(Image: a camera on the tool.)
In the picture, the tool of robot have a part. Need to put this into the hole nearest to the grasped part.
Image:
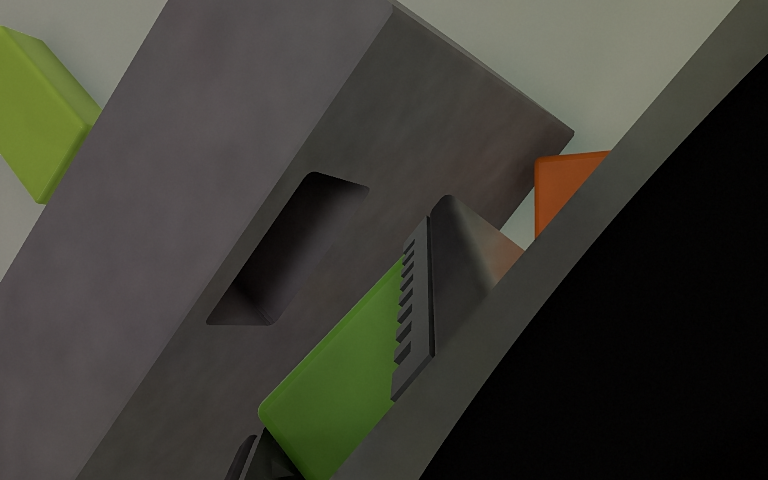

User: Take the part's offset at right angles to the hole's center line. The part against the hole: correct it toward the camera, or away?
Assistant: away
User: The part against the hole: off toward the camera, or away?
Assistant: toward the camera
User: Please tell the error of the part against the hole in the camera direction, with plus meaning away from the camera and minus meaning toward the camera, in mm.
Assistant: -17 mm
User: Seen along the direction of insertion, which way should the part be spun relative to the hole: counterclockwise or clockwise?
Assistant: It should be spun counterclockwise.
